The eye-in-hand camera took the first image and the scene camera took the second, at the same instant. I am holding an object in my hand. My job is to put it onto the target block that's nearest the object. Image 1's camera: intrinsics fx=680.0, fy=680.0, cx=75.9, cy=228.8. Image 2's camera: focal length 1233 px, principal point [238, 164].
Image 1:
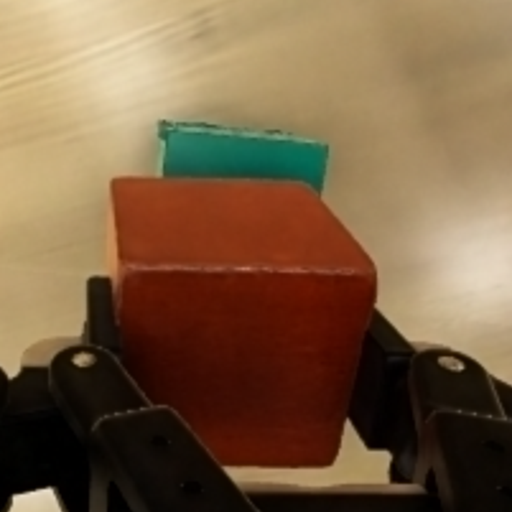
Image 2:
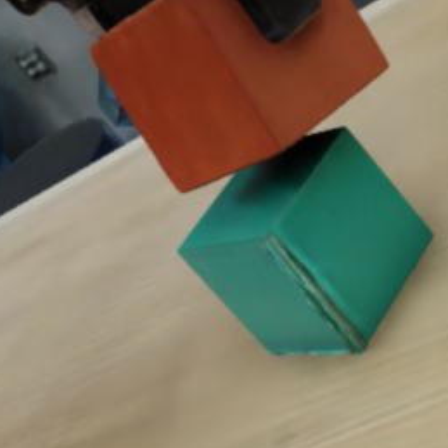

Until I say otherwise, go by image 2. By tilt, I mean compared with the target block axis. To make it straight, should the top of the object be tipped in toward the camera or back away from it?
It should be tipped 12 degrees in toward the camera.
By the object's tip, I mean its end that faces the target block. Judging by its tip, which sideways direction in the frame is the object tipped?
Left
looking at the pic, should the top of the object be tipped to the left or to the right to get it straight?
left
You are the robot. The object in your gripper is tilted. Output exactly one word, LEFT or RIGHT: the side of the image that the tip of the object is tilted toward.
LEFT
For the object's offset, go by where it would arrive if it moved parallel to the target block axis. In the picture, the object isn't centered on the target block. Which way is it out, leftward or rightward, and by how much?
Rightward, 16 mm
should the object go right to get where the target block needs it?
no
